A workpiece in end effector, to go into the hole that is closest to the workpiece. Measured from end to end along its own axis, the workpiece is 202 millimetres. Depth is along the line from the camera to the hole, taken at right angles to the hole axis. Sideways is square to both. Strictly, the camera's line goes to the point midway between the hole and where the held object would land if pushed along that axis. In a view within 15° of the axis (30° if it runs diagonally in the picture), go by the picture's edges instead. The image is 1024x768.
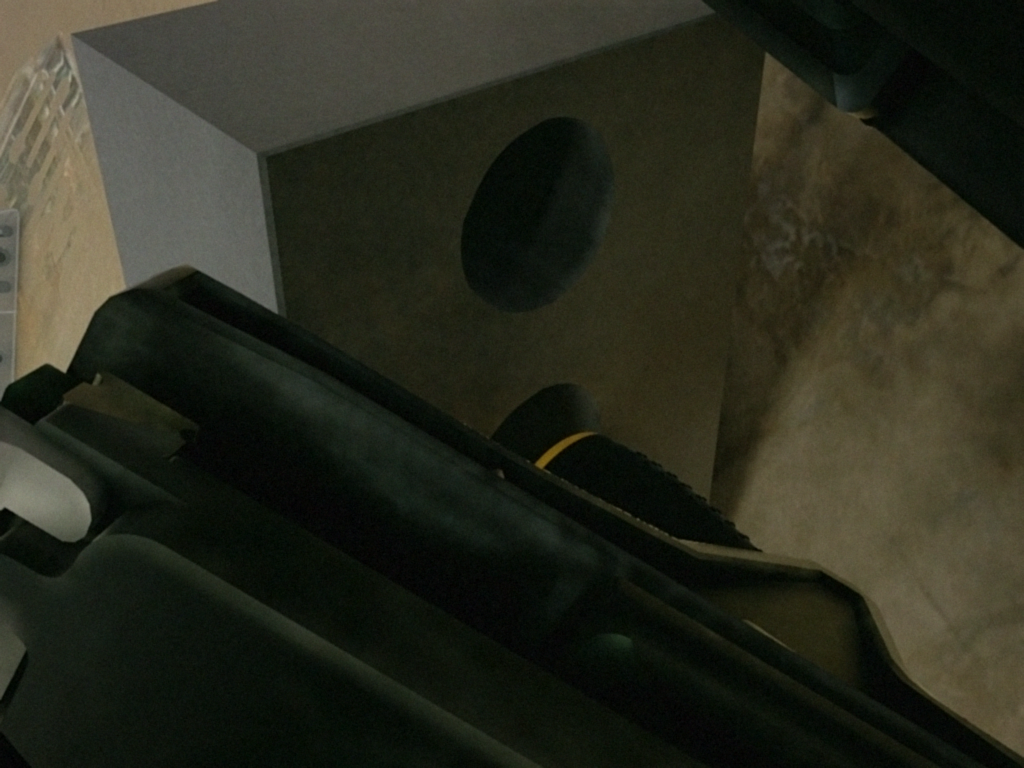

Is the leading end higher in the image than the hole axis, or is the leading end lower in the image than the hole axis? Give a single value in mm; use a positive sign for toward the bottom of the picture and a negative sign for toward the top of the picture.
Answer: 0
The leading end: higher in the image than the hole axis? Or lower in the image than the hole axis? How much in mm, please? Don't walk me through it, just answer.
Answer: 0 mm
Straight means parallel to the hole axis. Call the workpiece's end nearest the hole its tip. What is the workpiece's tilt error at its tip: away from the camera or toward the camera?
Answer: The tip is off by 10° toward the camera.
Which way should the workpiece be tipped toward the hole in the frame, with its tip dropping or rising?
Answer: dropping
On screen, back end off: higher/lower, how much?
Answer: Lower, 7°
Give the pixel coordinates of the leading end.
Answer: [549, 468]
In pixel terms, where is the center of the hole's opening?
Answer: [539, 463]
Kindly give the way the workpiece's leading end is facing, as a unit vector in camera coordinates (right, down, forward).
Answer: [-0.64, -0.60, 0.48]
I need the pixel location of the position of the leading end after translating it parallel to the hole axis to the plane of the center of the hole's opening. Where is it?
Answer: [541, 462]
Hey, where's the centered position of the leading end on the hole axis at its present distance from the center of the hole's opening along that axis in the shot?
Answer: [547, 469]
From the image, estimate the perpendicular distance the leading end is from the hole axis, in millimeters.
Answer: 0
